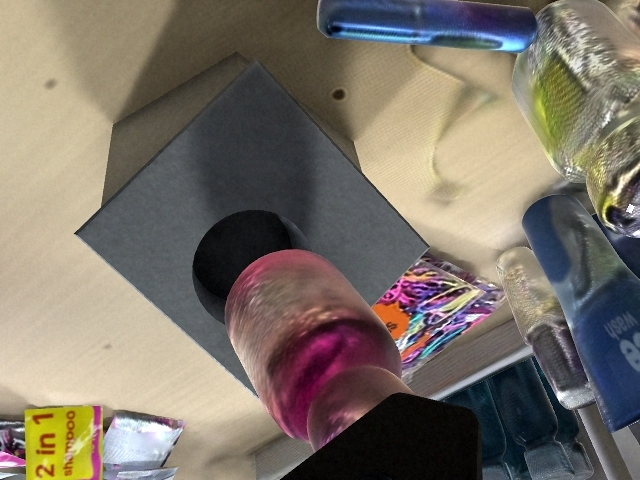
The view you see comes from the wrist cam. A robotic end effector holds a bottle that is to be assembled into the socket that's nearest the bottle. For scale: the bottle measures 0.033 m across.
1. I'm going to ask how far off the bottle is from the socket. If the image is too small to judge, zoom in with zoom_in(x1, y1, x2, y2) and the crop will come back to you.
zoom_in(160, 100, 540, 480)
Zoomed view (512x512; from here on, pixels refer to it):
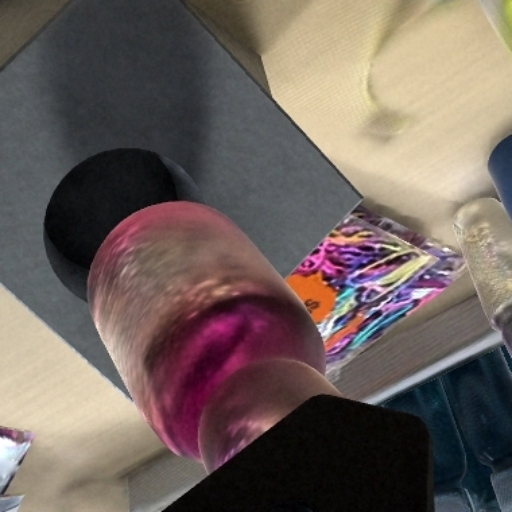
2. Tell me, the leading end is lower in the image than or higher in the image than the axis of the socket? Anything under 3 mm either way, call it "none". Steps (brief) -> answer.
Leading end at (166, 272), socket at (127, 230)
Gap along the axis ≈ 14.6 mm
Pushed straight in, it lands at (155, 258)
Its miss has a component of 28.6 px toward the bottom of the picture
Scale that way ≈ 4.62 px/mm
Offset = 28.6 / 4.62 = 6.2 mm
=> lower
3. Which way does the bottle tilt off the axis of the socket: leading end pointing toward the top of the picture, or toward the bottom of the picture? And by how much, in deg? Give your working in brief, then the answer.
Leading end at (166, 272)
30 mm back along its center line: (216, 348)
If it were straight, that would be at (196, 313)
The difference has a component of 38.2 px toward the bottom of the picture
At about 5.99 px/mm, that's 38.2 / 5.99 = 6.4 mm
Its tail end leans asin(6.4 / 30) = 12° that way, so its leading end points toward the top of the picture
=> up, 12 degrees
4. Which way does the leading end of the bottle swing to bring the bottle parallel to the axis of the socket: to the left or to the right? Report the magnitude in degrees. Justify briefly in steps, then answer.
Leading end at (166, 272)
30 mm back along its center line: (216, 348)
If it were straight, that would be at (196, 313)
The difference has a component of 21.7 px to the right
At about 6.04 px/mm, that's 21.7 / 6.04 = 3.6 mm
Its tail end leans asin(3.6 / 30) = 7° that way, so its leading end points to the left
=> right, 7 degrees
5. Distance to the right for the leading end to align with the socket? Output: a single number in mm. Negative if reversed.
-5.7
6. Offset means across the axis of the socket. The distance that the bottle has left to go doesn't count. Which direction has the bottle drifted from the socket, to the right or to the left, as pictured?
It has drifted to the right.
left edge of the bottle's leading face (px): (88, 280)
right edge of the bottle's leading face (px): (239, 265)
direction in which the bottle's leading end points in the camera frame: [-0.33, -0.32, 0.89]
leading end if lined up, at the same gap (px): (136, 243)
